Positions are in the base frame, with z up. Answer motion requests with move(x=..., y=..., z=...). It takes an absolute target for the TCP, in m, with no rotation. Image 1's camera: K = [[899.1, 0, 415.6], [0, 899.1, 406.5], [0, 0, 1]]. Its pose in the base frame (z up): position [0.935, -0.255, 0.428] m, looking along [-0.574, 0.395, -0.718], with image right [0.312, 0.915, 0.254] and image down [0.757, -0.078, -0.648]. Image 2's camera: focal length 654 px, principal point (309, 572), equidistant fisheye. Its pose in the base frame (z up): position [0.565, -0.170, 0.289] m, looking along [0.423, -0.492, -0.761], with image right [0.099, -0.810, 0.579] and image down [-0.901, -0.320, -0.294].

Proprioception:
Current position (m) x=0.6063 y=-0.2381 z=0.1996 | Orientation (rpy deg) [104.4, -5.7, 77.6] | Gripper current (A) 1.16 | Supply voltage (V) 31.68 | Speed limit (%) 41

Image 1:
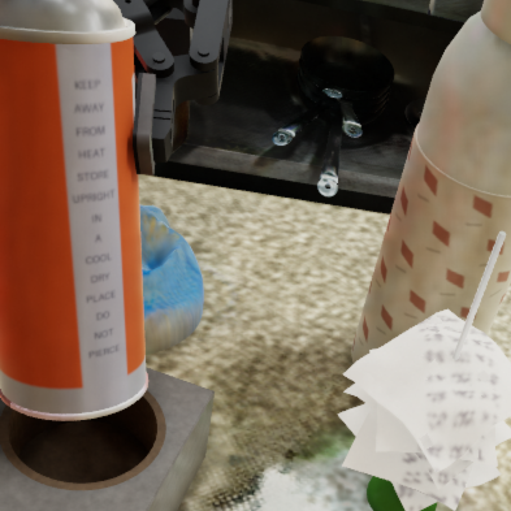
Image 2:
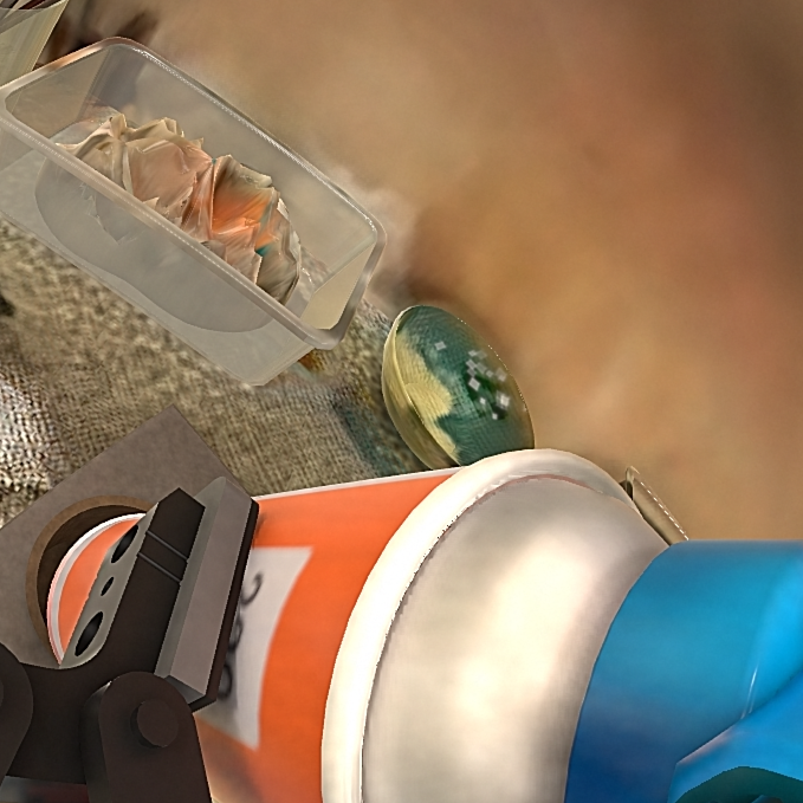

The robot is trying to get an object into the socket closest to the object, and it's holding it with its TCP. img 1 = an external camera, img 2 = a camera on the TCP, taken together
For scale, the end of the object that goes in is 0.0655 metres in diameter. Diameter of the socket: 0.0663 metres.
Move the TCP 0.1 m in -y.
move(x=0.6063, y=-0.3381, z=0.1996)
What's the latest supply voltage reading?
31.68 V
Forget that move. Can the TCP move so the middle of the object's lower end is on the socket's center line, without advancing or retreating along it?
move(x=0.6182, y=-0.2353, z=0.1996)
